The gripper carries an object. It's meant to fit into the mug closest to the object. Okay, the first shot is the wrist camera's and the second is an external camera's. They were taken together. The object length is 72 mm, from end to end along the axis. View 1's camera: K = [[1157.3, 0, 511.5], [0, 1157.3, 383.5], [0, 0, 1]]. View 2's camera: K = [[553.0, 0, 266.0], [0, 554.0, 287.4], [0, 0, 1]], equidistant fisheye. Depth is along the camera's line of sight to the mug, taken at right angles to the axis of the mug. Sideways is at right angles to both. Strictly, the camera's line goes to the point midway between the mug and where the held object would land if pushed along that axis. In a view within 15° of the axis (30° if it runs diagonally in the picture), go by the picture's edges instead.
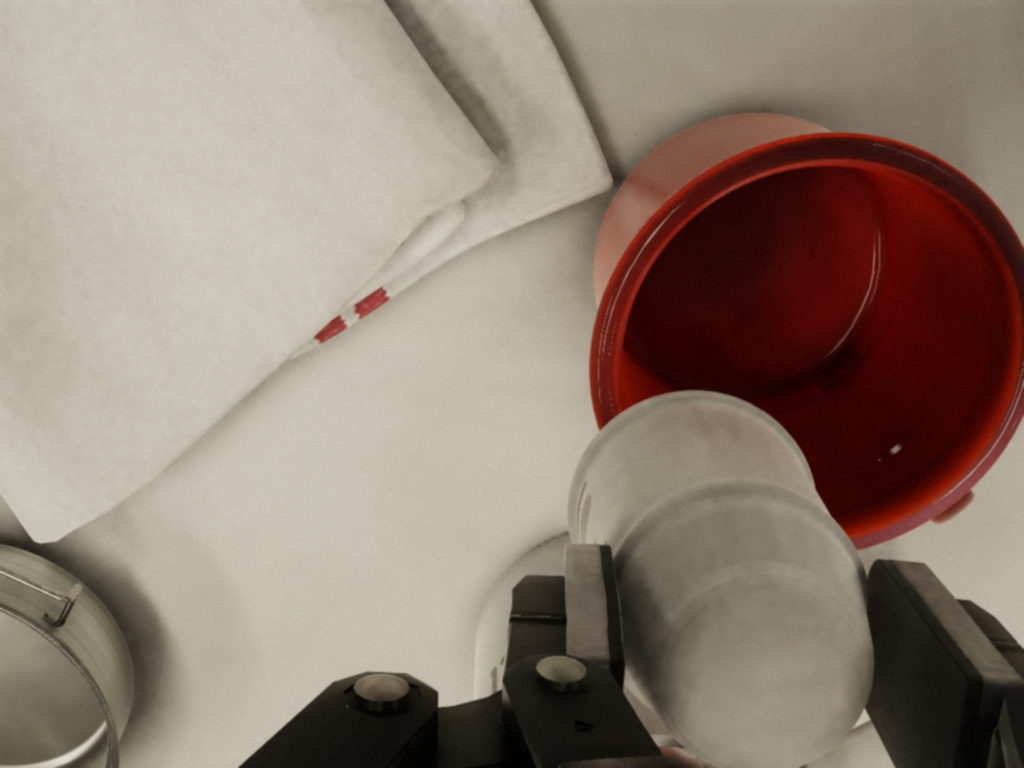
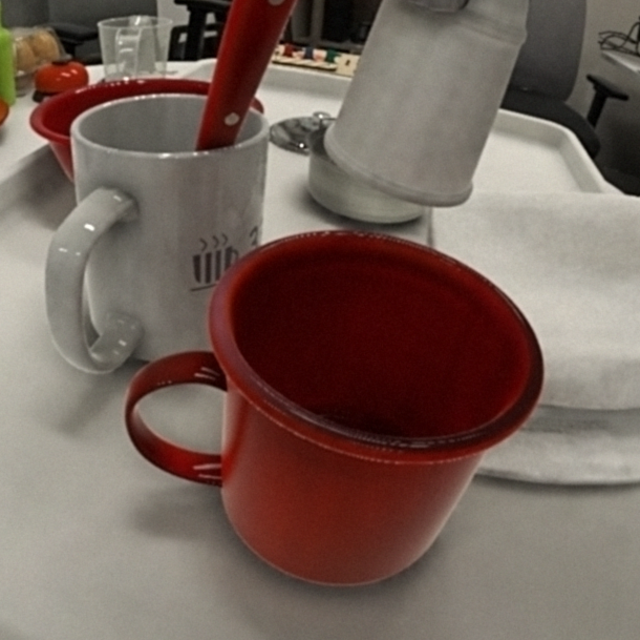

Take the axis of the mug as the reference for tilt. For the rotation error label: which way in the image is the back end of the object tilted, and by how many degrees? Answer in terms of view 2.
Right, 10°
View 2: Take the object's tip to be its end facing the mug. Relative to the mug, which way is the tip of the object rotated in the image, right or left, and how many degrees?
Left, 10 degrees
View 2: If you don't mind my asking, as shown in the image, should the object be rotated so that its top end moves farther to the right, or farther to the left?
Its top end should move 10° farther to the left.
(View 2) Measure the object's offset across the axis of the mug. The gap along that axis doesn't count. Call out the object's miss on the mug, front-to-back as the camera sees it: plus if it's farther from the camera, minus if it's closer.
+33.6 mm
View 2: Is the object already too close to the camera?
No
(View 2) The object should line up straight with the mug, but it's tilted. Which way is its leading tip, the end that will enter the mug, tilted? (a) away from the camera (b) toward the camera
a
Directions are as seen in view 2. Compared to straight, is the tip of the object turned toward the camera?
No
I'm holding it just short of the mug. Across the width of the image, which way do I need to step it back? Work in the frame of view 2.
To the right.
